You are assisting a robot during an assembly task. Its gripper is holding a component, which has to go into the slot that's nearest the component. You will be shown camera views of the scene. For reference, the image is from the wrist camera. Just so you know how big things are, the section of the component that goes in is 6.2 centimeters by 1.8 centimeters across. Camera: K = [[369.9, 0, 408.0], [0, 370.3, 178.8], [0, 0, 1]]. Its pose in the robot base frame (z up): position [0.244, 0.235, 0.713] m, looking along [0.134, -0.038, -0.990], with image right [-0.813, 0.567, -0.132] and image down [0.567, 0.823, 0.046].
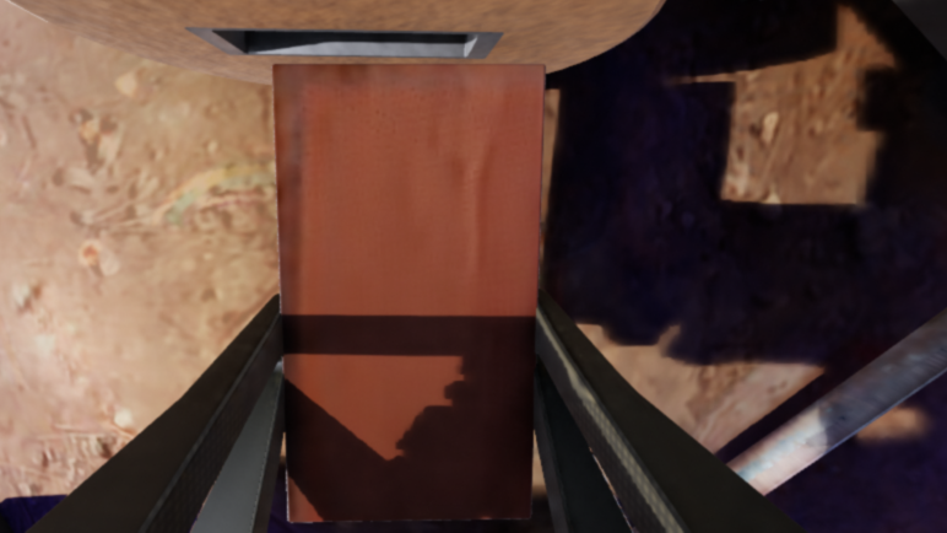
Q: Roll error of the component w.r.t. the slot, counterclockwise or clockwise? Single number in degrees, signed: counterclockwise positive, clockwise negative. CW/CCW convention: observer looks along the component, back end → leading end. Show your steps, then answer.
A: Across its leading end, its midline runs from (283, 71) to (533, 70)
Matched to the slot, that would run from (284, 71) to (533, 70)
So it's rolled about 1° clockwise
So: -1
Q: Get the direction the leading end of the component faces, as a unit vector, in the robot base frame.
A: [-0.57, -0.82, 0.05]
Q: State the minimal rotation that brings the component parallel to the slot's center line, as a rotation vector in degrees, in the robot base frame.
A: [2, -2, -1]
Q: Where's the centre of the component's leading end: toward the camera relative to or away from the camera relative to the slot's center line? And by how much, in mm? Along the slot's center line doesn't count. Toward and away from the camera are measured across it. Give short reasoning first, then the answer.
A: Leading end at (408, 70), slot at (351, 44)
Gap along the axis ≈ 7.3 mm
Pushed straight in, it lands at (409, 40)
Its miss has a component of 6.4 px toward the camera
Scale that way ≈ 1.26 px/mm
Offset = 6.4 / 1.26 = 5.1 mm
So: Toward, 5.1 mm
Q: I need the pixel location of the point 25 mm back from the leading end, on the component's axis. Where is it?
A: (409, 171)
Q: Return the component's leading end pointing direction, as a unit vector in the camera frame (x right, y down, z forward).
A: [0.00, -1.00, -0.10]
